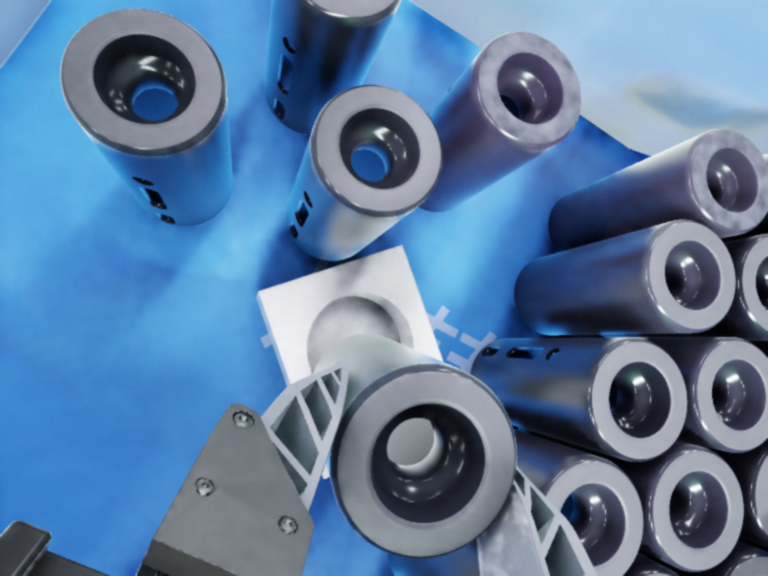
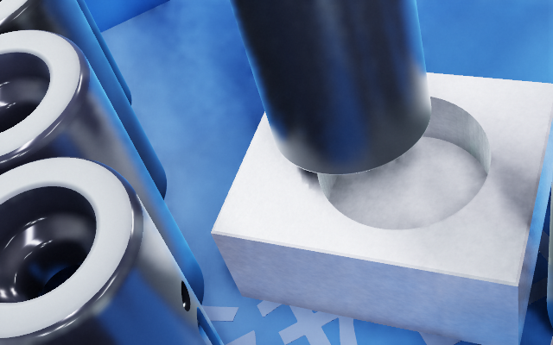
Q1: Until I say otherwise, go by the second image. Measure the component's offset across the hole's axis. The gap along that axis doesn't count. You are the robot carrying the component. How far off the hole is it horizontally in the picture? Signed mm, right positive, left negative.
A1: -13.5 mm
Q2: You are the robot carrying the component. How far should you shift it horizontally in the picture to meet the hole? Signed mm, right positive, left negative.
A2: +13.5 mm
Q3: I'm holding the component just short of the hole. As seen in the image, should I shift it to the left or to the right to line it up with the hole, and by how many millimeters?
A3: To the right, 13.5 mm
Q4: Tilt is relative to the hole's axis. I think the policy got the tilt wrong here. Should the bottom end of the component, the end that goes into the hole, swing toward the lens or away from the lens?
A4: away
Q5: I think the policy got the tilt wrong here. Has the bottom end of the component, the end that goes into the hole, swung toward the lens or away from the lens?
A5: toward
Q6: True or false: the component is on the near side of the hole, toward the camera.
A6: False
